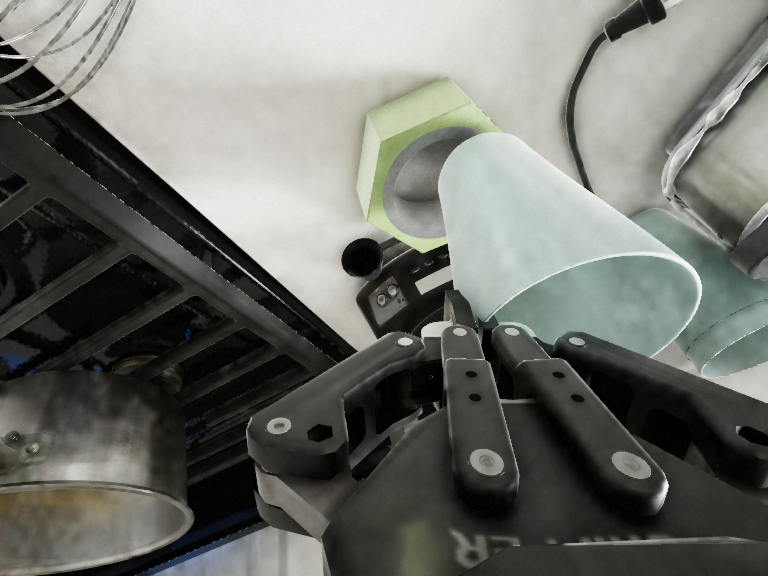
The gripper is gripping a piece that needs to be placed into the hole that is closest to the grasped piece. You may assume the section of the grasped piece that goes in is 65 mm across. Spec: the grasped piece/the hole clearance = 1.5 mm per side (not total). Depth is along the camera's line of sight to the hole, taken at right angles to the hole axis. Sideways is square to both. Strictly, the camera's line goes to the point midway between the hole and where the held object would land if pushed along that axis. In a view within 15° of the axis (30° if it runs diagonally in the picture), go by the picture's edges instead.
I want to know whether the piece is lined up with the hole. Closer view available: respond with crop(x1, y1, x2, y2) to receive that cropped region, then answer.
crop(300, 20, 650, 370)
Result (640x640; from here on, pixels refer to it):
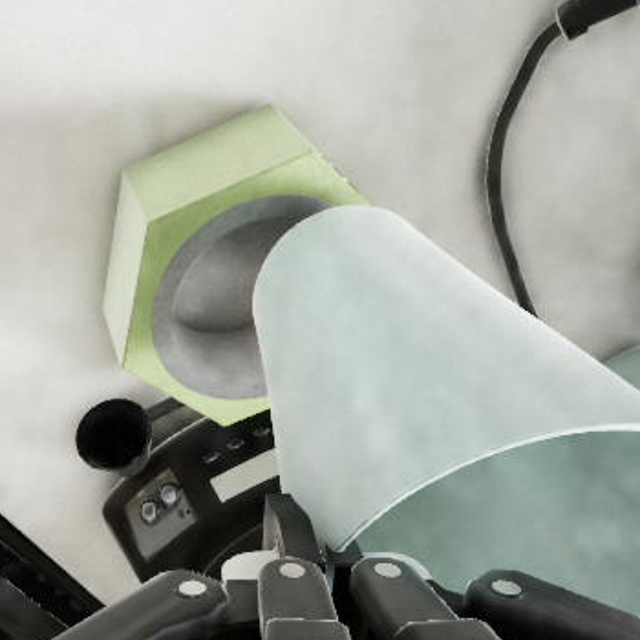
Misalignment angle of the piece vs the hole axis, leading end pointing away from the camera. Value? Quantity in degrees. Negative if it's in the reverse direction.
4
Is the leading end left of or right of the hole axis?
right
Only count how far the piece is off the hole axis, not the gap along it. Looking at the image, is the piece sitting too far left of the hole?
No
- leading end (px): [334, 285]
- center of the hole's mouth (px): [262, 308]
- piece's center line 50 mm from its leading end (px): [384, 371]
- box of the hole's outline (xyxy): [170, 217, 353, 385]
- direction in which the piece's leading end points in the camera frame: [-0.11, -0.70, 0.70]
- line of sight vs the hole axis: 38°
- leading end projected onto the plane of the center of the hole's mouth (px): [322, 269]
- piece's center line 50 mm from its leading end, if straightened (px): [400, 372]
